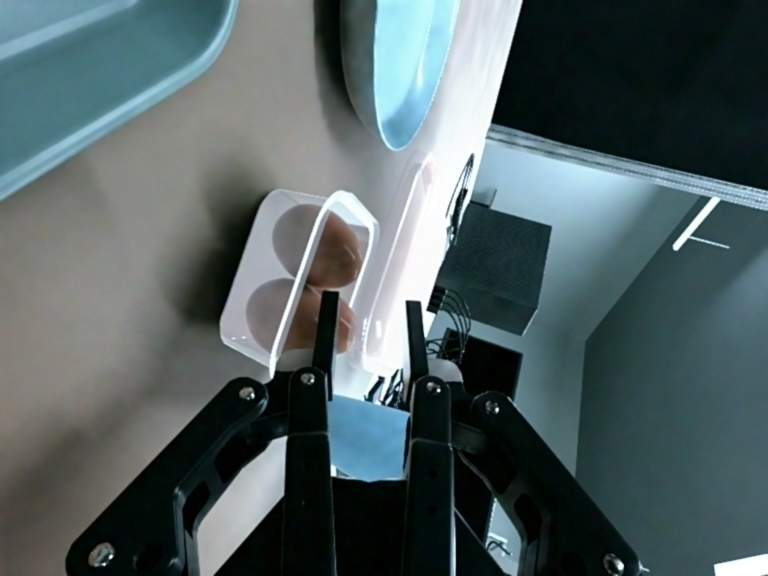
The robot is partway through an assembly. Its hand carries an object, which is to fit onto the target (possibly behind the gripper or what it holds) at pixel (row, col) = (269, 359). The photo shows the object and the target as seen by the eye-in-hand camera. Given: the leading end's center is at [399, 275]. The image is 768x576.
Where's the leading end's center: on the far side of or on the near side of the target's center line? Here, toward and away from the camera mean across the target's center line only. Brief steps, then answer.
Leading end at [399, 275], target at [359, 269]
Gap along the axis ≈ 21.6 mm
Pushed straight on, it lands at [360, 262]
Its miss has a component of 1.6 px to the near side
Scale that way ≈ 0.53 px/mm
Offset = 1.6 / 0.53 = 3.0 mm
Answer: Near side

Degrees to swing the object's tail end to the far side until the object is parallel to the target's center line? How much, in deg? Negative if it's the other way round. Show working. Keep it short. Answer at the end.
If it were straight, the object would be seen about 80° from end-on
It's seen about 77° from end-on
Its tail end leans 80 - 77 = 3° to the near side, so its leading end points to the far side
Answer: 3

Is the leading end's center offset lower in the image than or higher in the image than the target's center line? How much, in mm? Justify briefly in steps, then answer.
Leading end at [399, 275], target at [359, 269]
Gap along the axis ≈ 21.6 mm
Pushed straight on, it lands at [360, 262]
Its miss has a component of 6.2 px toward the top of the picture
Scale that way ≈ 1.92 px/mm
Offset = 6.2 / 1.92 = 3.2 mm
Answer: 3.2 mm higher

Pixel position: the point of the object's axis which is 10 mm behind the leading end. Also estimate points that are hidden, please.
[417, 280]

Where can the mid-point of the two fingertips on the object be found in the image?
[371, 314]

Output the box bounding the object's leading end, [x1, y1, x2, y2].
[335, 124, 433, 377]

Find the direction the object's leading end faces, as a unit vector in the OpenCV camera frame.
[-0.93, -0.26, 0.25]

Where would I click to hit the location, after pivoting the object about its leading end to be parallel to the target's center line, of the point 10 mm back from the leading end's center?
[417, 281]

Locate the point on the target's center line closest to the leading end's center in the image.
[398, 281]
